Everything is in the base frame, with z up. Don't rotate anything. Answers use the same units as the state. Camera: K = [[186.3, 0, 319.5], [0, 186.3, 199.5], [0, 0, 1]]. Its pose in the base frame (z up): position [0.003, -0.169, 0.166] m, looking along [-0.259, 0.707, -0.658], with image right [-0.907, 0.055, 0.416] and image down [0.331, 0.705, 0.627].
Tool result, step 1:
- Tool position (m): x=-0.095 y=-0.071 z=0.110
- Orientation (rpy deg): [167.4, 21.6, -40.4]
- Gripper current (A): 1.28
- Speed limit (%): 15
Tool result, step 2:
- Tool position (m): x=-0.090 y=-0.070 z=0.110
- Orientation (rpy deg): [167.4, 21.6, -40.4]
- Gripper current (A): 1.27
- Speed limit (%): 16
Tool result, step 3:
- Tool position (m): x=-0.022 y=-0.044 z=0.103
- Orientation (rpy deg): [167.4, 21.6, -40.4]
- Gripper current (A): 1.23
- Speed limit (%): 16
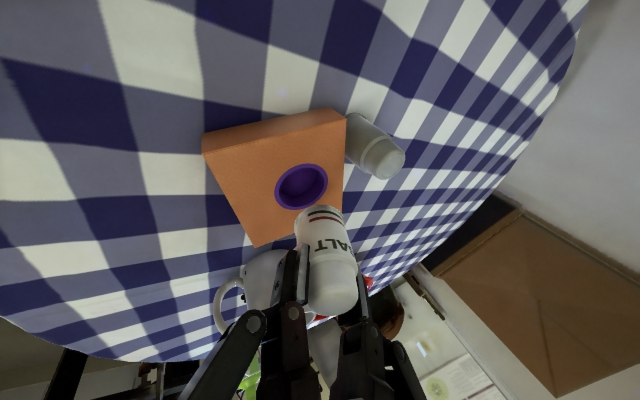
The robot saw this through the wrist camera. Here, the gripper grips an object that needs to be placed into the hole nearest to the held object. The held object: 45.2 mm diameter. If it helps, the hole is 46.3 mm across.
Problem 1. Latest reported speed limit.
16%

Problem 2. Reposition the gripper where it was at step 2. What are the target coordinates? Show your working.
Now at x=-0.022 y=-0.044 z=0.103
Move by x=-0.068 y=-0.026 z=0.007
x: -0.022 - 0.068 = -0.090
y: -0.044 - 0.026 = -0.070
z: 0.103 + 0.007 = 0.110
Final answer: x=-0.090 y=-0.070 z=0.110

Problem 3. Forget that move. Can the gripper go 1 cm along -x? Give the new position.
x=-0.032 y=-0.044 z=0.103
